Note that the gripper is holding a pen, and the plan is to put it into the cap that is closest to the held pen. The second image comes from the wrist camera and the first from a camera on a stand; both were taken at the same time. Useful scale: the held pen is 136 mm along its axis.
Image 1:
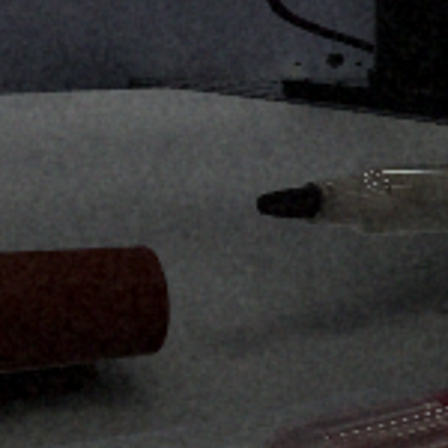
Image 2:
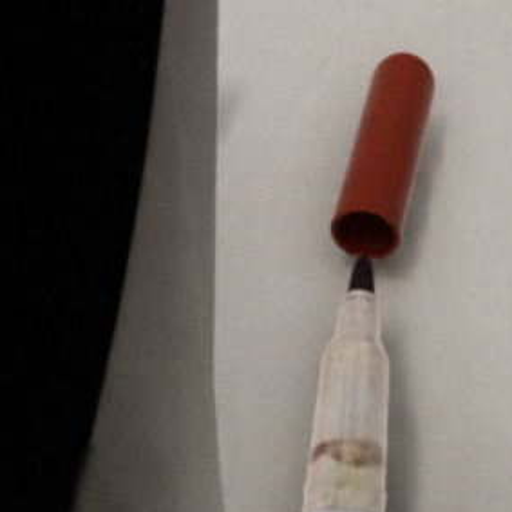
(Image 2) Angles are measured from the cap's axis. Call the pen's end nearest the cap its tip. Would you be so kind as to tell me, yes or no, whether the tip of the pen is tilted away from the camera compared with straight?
No
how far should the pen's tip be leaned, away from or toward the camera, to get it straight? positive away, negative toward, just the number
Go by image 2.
+2°
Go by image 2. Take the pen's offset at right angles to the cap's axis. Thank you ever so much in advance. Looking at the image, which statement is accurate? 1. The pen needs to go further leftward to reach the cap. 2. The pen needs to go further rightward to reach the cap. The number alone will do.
1
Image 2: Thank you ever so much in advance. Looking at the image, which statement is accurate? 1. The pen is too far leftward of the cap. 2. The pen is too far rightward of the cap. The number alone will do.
2
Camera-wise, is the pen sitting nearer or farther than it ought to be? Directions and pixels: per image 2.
nearer
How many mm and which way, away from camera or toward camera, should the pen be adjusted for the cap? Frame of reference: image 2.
9 mm away from the camera.
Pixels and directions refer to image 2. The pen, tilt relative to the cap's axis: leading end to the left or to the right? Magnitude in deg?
Left, 7°
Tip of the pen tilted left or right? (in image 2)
Left
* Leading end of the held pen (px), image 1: [257, 204]
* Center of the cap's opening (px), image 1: [149, 299]
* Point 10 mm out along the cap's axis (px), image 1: [238, 290]
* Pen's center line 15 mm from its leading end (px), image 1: [360, 201]
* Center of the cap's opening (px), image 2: [364, 235]
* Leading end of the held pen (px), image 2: [364, 256]
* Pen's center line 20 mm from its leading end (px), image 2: [353, 388]
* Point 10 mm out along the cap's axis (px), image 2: [352, 284]
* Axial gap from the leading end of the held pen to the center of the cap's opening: 12 mm
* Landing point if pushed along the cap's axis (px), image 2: [379, 195]
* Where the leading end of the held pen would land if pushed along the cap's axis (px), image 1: [147, 211]
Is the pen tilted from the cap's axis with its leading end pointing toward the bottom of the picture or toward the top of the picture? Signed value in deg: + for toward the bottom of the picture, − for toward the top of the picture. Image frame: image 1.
-1
